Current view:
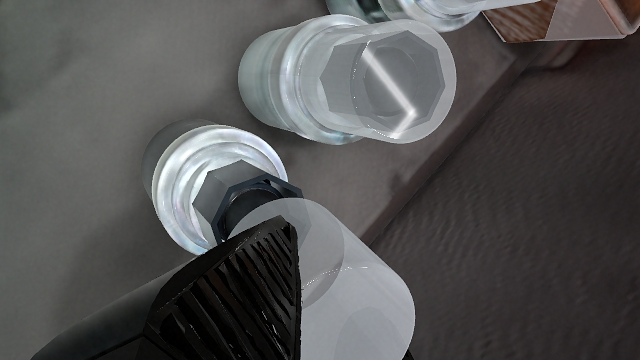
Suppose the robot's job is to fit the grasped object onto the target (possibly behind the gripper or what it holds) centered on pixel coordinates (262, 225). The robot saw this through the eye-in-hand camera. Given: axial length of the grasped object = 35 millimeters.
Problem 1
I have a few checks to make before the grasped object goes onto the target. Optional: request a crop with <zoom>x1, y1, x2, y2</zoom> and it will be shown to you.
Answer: <zoom>100, 70, 390, 360</zoom>
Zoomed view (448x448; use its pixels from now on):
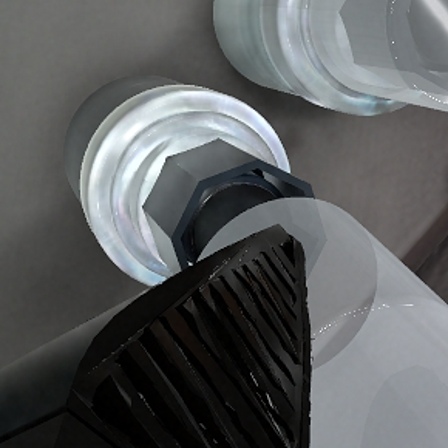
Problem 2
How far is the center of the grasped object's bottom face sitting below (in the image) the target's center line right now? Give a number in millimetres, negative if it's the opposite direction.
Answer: 7.3
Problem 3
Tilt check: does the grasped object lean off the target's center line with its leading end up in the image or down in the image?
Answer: Up
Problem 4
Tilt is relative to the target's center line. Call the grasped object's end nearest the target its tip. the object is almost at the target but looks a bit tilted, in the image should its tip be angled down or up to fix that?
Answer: its tip should be angled down.
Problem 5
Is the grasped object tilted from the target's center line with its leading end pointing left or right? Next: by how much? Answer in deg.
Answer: Right, 1°
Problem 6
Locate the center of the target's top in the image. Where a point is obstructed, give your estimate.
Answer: x=251, y=239
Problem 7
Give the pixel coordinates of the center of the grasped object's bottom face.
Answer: x=285, y=291
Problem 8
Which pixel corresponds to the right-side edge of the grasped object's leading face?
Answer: x=377, y=280
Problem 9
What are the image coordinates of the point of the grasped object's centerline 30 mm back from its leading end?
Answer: x=360, y=393
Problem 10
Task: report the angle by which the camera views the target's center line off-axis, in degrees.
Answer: 22°
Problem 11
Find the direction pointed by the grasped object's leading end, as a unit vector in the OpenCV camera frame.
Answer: [-0.37, -0.31, 0.88]
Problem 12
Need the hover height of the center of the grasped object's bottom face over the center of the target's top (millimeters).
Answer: 6.2 mm
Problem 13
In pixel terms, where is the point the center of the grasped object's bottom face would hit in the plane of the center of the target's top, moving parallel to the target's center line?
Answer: x=273, y=280
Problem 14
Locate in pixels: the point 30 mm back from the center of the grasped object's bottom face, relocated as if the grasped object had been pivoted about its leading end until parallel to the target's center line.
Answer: x=364, y=361
